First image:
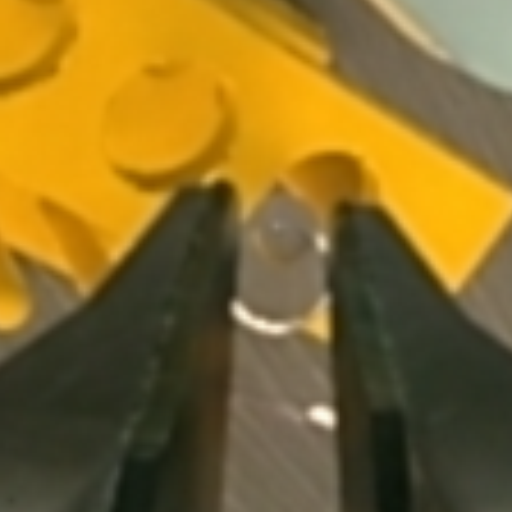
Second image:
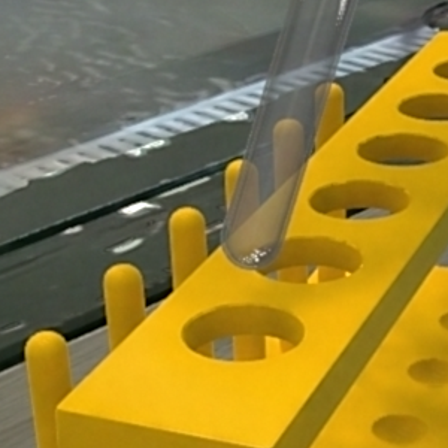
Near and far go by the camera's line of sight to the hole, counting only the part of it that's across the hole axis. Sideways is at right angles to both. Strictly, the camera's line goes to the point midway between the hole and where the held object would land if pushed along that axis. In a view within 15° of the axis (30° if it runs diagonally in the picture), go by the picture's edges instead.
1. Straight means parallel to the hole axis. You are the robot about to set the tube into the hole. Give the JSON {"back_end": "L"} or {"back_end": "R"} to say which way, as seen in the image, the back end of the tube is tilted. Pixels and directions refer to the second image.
{"back_end": "R"}

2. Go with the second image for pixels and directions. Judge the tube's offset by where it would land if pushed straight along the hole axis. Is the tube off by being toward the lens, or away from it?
Away from the lens, 10 mm.

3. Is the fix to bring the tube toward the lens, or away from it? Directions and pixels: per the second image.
Toward the lens, 10 mm.

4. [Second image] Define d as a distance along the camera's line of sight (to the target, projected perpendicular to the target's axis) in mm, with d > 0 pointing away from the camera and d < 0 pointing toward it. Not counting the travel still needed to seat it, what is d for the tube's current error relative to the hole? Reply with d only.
10

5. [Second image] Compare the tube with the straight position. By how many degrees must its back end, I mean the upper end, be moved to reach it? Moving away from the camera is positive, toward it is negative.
-29°

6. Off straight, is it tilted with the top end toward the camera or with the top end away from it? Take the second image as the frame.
Top away
